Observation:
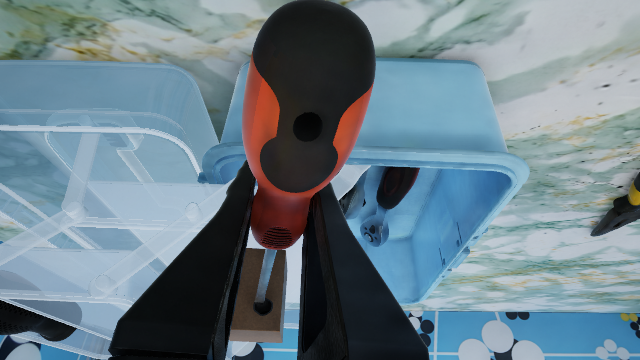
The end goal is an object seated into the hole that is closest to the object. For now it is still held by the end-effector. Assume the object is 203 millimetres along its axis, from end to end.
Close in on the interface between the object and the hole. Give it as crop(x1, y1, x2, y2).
crop(200, 260, 300, 360)
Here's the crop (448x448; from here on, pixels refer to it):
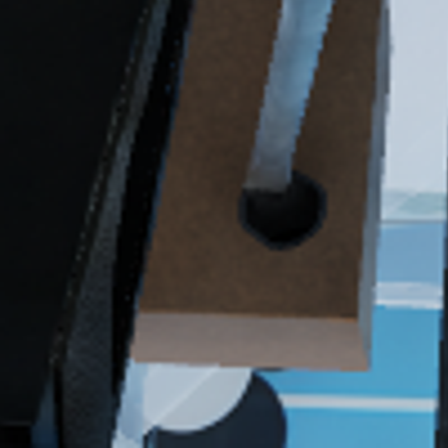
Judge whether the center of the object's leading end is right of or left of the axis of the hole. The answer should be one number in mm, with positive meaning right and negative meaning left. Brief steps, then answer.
Leading end at [262, 196], hole at [283, 206]
Gap along the axis ≈ 2.7 mm
Pushed straight in, it lands at [264, 201]
Its miss has a component of 19.1 px left
Scale that way ≈ 7.3 px/mm
Offset = 19.1 / 7.3 = 2.6 mm
Answer: -2.6
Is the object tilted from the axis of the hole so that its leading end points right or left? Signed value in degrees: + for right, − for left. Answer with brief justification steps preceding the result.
Leading end at [262, 196]
50 mm back along its center line: [291, 64]
If it were straight, that would be at [224, 90]
The difference has a component of 65.0 px right
At about 8.86 px/mm, that's 65.0 / 8.86 = 7.3 mm
Its tail end leans asin(7.3 / 50) = 8° that way, so its leading end points left
Answer: -8
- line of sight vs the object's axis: 17 degrees
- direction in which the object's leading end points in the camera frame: [-0.19, 0.55, 0.81]
